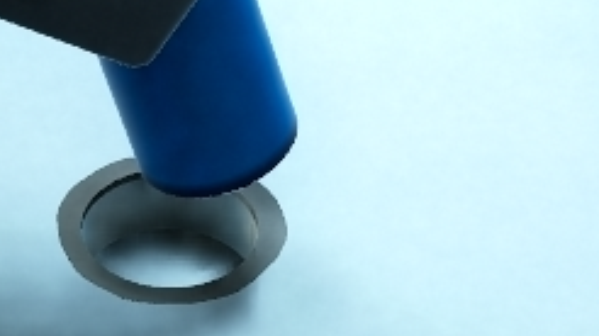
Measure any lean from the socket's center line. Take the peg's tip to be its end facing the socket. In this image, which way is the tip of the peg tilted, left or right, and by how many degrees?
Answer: Right, 17 degrees

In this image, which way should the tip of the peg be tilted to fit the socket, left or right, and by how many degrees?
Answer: Left, 17 degrees

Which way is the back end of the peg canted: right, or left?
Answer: It's canted left.

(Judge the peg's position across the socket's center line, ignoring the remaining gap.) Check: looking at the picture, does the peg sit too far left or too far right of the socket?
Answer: Too far right

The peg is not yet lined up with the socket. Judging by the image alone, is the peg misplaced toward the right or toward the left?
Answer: Toward the right

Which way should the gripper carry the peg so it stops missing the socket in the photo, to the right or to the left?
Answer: It should carry it to the left.
